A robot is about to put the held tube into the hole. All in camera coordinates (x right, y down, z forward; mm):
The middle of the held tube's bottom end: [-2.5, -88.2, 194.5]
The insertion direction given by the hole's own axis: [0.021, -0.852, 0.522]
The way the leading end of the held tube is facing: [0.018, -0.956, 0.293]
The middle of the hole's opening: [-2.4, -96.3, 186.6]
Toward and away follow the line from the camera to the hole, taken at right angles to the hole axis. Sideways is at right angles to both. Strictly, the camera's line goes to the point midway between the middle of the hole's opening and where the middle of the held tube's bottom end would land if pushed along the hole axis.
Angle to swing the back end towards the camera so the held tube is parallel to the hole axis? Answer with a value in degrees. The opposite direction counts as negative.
+14
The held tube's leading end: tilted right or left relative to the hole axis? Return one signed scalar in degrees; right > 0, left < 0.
-1
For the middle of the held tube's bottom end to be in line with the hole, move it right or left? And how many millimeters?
left, 1 mm
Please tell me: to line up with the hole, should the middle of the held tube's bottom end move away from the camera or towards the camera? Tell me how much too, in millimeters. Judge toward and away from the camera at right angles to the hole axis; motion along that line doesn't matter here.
towards, 11 mm
